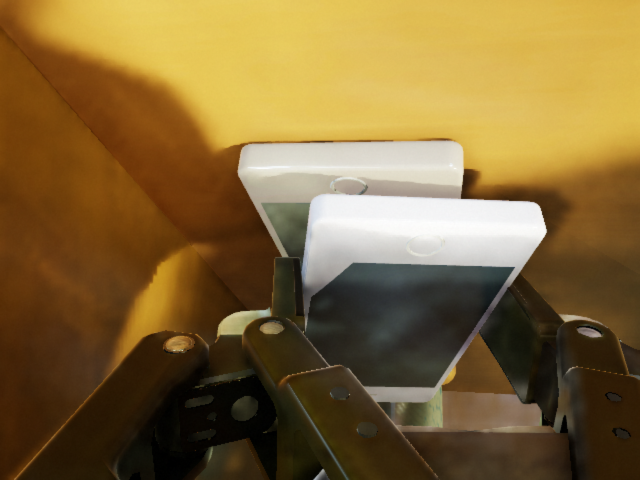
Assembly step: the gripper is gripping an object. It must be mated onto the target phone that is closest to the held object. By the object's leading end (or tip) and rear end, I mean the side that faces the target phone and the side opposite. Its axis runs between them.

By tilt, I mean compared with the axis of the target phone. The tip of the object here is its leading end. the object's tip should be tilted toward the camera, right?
yes

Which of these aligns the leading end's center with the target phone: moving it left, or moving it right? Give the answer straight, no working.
left

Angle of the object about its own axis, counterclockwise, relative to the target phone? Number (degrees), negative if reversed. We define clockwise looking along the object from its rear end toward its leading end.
-14

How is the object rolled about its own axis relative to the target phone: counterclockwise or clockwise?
clockwise

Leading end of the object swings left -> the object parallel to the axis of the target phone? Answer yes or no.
no
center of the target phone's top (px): (366, 262)
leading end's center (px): (385, 312)
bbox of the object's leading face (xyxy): [287, 189, 544, 384]
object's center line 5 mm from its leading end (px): (386, 328)
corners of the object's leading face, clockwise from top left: (311, 189), (544, 200), (427, 384), (287, 381)
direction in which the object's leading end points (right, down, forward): [-0.01, -0.82, 0.57]
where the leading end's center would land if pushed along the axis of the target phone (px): (387, 263)
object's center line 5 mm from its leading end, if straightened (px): (384, 329)
